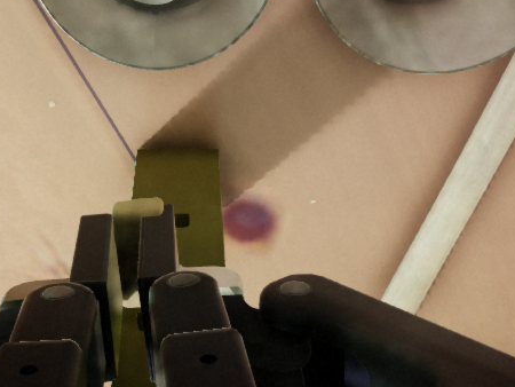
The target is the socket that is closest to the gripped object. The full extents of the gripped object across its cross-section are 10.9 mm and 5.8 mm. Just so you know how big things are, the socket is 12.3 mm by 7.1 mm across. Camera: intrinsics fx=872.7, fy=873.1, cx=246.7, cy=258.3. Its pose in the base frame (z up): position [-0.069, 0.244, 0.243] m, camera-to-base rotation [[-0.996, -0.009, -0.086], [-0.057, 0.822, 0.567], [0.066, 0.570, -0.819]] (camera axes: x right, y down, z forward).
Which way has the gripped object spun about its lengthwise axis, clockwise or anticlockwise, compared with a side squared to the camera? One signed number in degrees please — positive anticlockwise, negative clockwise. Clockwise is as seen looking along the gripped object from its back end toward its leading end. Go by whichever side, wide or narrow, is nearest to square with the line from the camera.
-10

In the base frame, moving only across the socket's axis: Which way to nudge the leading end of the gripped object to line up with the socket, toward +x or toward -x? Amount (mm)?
4.1 mm -x

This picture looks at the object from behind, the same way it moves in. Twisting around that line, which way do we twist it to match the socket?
Counterclockwise.

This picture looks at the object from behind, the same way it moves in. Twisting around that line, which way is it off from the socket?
Clockwise.

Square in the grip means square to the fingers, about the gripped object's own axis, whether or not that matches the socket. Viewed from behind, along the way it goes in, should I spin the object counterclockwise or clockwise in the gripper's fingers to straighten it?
counterclockwise

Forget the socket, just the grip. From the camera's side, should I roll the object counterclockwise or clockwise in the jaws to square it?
counterclockwise

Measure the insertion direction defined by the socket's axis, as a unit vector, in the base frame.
[-0.03, 1.00, 0.00]

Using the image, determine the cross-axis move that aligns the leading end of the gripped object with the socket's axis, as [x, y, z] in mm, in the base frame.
[-4.1, -0.1, -0.1]

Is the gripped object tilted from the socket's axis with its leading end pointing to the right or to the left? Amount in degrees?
1° right
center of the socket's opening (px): [162, 322]
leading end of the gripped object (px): [143, 304]
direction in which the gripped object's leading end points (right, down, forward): [-0.01, 0.81, 0.59]
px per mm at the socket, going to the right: 4.4
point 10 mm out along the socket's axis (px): [161, 287]
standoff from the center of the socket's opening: 5.3 mm
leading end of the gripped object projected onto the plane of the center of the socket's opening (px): [144, 322]
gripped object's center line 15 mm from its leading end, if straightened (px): [140, 249]
